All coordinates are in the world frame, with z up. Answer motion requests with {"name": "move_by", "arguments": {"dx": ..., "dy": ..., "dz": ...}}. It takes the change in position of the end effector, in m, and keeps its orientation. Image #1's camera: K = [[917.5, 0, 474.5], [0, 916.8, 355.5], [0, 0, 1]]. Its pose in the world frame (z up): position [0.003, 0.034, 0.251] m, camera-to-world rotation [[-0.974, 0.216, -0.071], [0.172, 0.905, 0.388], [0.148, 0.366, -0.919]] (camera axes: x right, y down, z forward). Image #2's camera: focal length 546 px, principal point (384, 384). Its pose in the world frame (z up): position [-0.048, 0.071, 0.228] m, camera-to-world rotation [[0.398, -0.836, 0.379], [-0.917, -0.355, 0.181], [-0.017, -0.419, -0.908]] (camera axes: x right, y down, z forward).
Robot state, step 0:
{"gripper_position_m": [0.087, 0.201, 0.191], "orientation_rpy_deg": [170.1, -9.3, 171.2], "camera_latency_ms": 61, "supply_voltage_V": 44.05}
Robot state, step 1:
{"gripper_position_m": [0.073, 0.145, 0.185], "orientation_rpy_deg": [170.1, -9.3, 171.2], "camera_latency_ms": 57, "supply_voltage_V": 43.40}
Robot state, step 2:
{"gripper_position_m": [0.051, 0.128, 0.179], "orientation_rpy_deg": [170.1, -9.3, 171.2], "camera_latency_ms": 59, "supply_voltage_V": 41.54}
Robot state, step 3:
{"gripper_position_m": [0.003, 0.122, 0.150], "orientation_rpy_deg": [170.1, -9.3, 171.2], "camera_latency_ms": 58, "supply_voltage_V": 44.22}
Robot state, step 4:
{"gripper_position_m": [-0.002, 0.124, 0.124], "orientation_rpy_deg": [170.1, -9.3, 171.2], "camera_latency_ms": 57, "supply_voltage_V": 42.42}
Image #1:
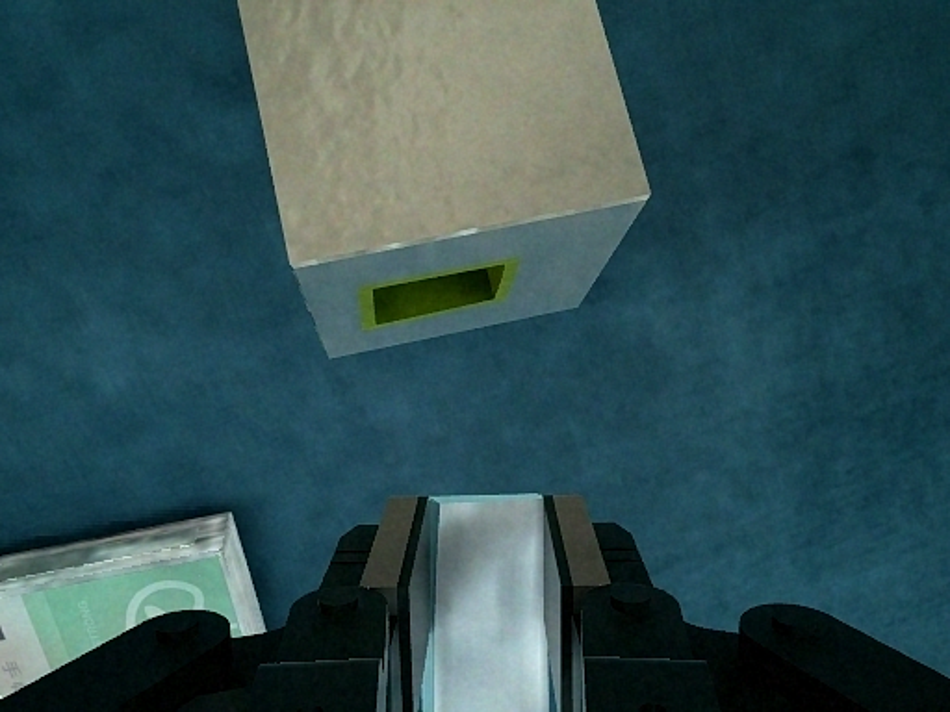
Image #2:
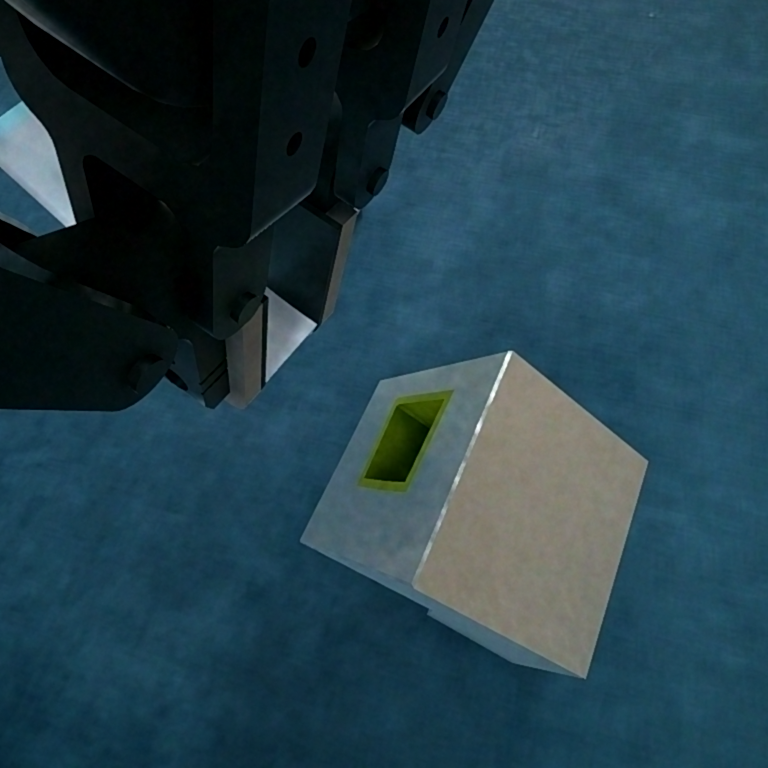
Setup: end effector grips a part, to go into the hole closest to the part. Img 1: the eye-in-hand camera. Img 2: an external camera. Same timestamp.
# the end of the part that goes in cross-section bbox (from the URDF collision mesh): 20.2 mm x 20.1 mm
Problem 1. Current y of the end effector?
0.124 m

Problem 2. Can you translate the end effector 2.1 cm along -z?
{"name": "move_by", "arguments": {"dx": 0.000, "dy": 0.000, "dz": -0.021}}

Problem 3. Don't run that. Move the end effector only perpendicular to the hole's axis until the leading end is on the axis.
{"name": "move_by", "arguments": {"dx": 0.000, "dy": 0.000, "dz": 0.000}}

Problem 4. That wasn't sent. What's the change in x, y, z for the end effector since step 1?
[-0.075, -0.021, -0.061]
